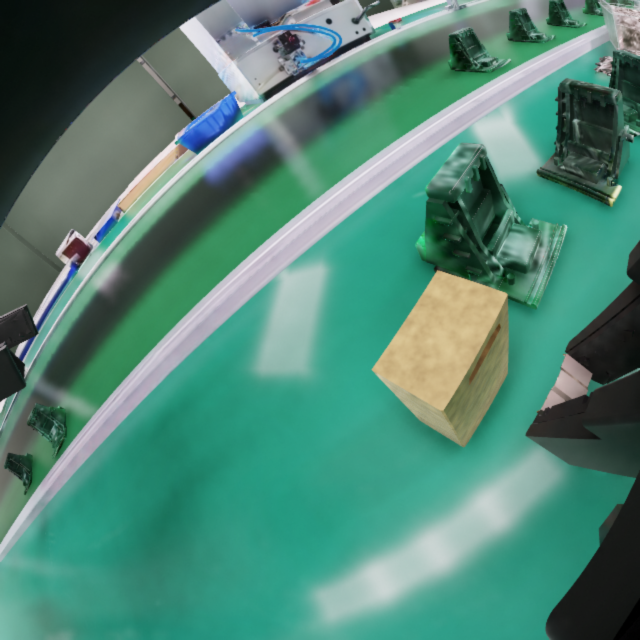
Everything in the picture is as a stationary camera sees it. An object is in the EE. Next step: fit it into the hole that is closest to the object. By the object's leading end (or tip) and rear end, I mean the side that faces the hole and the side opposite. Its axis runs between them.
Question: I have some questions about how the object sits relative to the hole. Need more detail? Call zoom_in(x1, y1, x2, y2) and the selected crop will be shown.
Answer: zoom_in(420, 230, 610, 420)
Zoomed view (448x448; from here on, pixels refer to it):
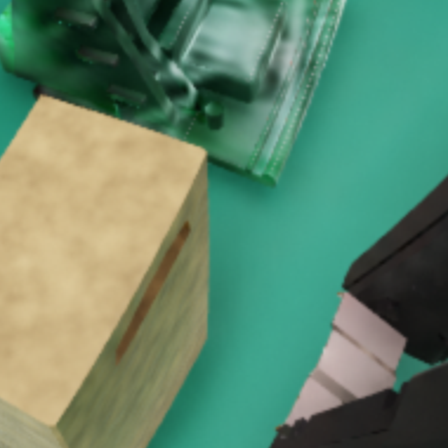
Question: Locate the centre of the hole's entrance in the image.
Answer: (154, 287)
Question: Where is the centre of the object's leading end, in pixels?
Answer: (315, 356)
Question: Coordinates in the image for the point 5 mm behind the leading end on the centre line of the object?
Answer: (347, 380)
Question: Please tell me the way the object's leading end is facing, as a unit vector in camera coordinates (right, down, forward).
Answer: [-0.78, -0.53, 0.33]
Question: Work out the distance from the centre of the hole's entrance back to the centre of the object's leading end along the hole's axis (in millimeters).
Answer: 21
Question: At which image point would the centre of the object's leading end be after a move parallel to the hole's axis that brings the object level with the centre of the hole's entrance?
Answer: (153, 281)
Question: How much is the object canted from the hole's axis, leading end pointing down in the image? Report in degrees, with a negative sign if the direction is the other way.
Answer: -9
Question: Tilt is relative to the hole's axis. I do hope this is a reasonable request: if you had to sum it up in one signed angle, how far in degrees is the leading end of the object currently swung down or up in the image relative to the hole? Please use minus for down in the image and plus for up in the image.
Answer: +9°
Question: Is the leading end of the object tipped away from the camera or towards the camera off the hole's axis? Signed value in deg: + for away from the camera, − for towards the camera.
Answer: -23
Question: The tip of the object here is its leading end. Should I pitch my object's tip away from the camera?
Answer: Yes.
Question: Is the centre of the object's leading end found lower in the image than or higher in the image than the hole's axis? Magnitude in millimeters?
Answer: 1 mm higher
